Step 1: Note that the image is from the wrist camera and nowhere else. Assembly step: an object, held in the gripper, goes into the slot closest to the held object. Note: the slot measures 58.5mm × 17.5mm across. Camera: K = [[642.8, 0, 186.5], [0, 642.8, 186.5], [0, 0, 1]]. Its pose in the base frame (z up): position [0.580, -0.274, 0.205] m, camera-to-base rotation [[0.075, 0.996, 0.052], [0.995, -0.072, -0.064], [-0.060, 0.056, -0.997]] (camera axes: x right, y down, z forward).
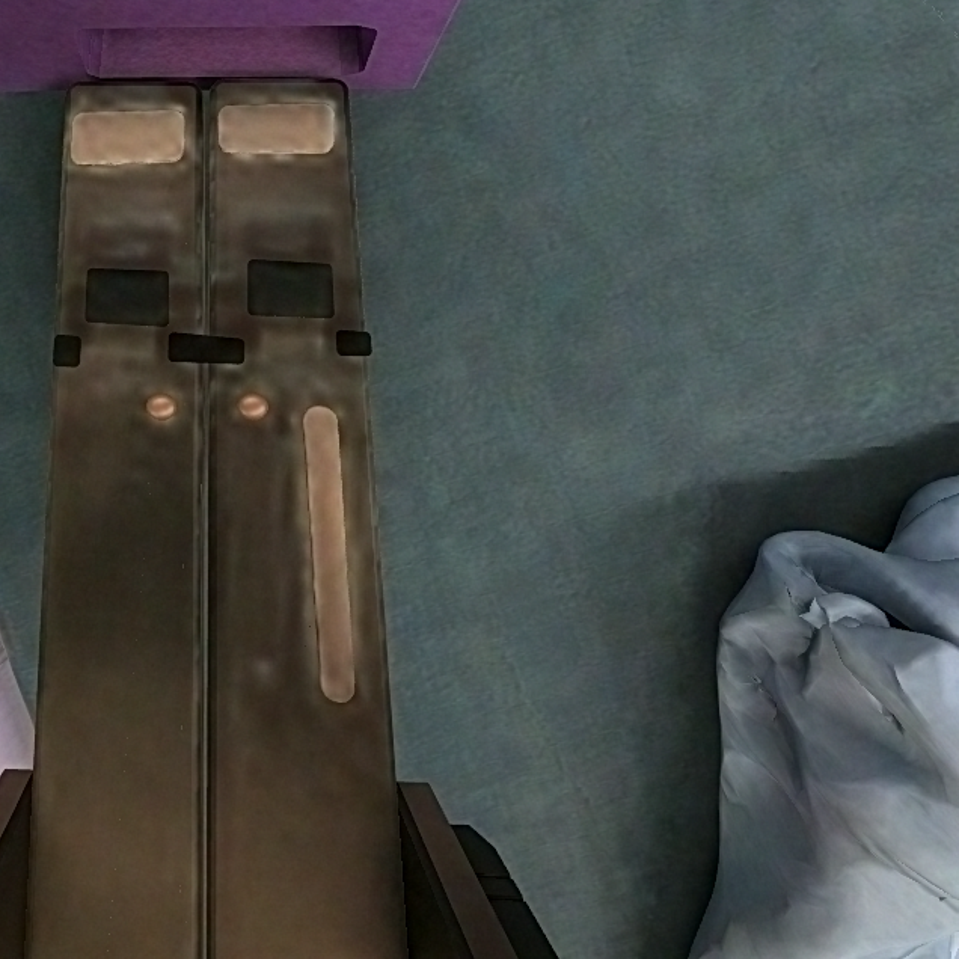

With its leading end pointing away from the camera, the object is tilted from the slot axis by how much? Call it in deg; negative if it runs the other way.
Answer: -8
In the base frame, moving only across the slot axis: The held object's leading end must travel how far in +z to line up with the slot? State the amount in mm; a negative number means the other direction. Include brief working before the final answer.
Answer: Move right ≈ 3.4 mm, along [0.09, 1.00, -0.02]
Move away from the camera ≈ -9.0 mm, along [0.43, -0.05, -0.90]
z: 3.4 × -0.02 + -9.0 × -0.9 = 8.0 mm
So: 8.0
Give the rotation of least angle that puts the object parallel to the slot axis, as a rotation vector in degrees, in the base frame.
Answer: [0, -8, -1]
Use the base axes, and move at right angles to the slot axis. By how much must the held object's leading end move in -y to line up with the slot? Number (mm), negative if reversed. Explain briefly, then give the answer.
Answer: Move right ≈ 3.4 mm, along [0.09, 1.00, -0.02]
Move away from the camera ≈ -9.0 mm, along [0.43, -0.05, -0.90]
y: 3.4 × 1.0 + -9.0 × -0.05 = 3.8 mm
So: -3.8
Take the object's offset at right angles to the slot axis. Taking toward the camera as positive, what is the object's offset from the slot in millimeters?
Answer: -9.0 mm
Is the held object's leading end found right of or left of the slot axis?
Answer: left
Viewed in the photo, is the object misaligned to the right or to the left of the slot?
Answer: Left
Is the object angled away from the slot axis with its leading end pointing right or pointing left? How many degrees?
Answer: 1° left
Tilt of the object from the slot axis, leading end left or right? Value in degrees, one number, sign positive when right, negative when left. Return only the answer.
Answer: -1
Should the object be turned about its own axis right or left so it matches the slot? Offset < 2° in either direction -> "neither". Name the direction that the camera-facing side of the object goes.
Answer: neither
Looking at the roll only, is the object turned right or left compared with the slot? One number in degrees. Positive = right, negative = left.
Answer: 0
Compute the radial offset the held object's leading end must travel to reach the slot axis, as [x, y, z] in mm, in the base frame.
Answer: [-3.6, 3.9, 8.0]
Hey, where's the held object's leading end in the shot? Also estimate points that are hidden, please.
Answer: [206, 90]
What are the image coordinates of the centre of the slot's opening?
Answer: [223, 53]
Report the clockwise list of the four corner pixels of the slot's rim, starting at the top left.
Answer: [70, 28], [380, 25], [362, 75], [88, 77]
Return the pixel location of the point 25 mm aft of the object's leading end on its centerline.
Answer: [206, 205]
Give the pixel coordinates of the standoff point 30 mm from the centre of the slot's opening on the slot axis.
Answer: [222, 191]
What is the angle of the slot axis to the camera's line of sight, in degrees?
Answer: 56
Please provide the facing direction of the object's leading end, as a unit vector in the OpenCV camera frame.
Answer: [0.01, -0.97, 0.25]
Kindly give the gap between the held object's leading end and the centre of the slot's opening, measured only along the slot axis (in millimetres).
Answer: 3.3
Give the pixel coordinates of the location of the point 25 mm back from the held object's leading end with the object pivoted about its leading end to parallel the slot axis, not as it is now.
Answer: [204, 200]
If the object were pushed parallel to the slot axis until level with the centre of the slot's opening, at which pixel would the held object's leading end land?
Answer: [206, 77]
